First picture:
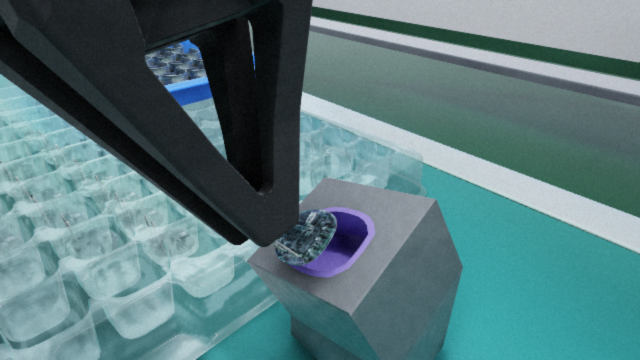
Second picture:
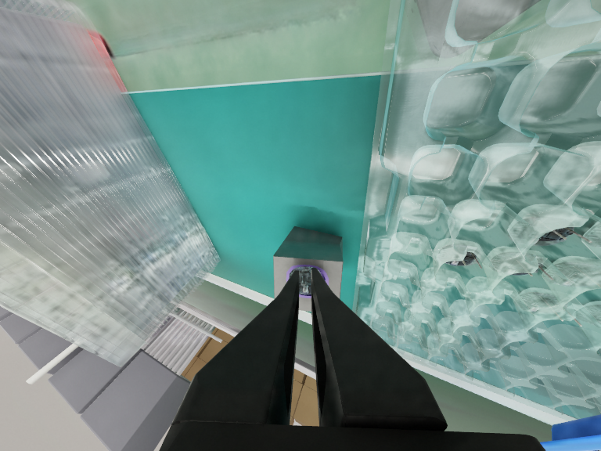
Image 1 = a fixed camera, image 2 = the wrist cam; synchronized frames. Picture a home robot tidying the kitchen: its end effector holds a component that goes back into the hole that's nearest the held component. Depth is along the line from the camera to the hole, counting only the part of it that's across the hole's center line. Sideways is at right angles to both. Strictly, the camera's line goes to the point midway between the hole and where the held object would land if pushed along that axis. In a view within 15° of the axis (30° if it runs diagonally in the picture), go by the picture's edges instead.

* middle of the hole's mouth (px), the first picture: (327, 239)
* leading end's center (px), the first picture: (306, 236)
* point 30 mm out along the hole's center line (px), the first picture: (286, 173)
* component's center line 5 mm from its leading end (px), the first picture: (296, 227)
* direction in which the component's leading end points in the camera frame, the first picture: [0.58, 0.65, 0.49]
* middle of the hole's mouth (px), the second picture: (306, 281)
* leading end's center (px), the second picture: (305, 280)
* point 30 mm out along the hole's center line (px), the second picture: (301, 309)
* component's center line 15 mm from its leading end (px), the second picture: (305, 290)
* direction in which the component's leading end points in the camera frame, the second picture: [0.03, -0.11, 0.99]
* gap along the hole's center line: 8.1 mm
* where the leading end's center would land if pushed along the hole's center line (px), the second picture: (306, 274)
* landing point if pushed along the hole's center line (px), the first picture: (316, 252)
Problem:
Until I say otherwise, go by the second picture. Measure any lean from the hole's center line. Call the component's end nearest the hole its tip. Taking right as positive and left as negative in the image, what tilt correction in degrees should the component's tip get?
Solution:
5.2°
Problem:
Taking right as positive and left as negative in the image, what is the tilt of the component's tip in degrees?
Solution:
-5.2°
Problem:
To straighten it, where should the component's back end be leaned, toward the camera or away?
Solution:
It should be leaned away from the camera.
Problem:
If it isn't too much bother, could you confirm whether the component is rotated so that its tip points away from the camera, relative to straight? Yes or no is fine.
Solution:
Yes
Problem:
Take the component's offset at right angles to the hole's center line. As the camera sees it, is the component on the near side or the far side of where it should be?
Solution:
the near side
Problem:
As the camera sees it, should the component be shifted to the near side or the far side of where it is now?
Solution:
the far side
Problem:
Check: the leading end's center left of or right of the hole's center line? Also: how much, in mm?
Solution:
1.3 mm left
